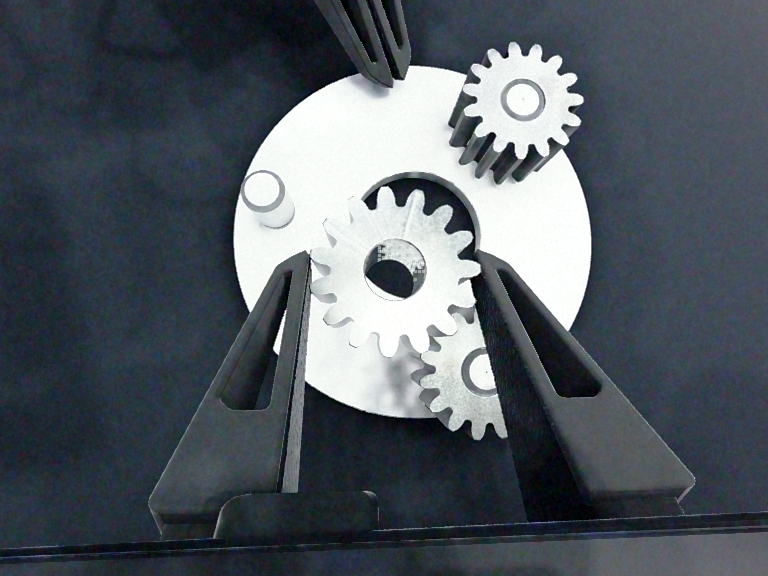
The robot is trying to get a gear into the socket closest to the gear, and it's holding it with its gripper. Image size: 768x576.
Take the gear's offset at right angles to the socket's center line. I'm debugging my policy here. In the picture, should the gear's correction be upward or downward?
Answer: Upward
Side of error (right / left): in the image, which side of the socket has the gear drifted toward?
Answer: Left
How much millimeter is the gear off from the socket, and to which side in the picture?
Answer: 12.3 mm to the left
